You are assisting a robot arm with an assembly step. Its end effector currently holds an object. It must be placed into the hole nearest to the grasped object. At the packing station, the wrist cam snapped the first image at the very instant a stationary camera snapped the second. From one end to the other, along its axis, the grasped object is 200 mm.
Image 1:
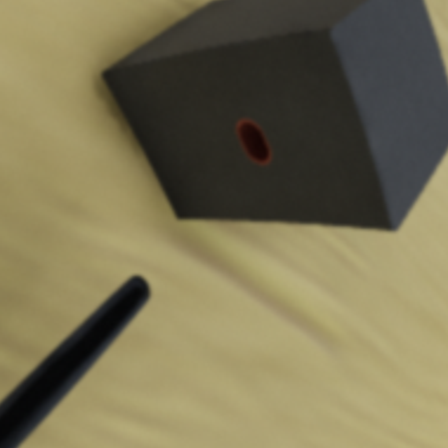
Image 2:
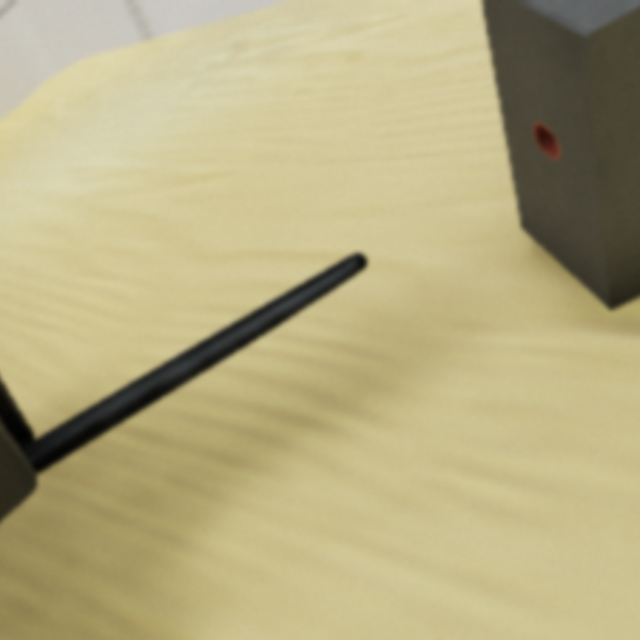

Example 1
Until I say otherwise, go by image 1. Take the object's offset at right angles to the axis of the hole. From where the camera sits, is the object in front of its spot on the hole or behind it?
behind
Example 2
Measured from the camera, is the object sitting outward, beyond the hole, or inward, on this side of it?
Outward
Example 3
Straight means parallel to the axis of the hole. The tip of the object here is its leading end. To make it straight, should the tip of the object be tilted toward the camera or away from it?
The tip should be tilted 3° away from the camera.
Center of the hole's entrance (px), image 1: (253,142)
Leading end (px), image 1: (145,282)
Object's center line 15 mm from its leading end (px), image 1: (77,352)
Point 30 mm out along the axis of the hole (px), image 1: (153,239)
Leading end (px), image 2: (365,257)
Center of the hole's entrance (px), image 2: (546,141)
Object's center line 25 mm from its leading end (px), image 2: (234,336)
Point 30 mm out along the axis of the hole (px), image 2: (380,229)
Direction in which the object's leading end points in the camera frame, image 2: [0.87, -0.49, -0.11]
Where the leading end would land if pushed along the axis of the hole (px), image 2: (560,154)
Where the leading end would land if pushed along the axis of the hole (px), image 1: (260,165)
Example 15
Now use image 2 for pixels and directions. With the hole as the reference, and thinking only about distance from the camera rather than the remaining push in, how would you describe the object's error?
Closer to the camera than the target
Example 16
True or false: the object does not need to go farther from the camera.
False
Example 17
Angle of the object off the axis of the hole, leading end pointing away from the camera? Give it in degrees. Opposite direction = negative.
-1
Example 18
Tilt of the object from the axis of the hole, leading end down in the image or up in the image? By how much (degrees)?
3 degrees up
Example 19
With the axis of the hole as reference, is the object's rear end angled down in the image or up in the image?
Down
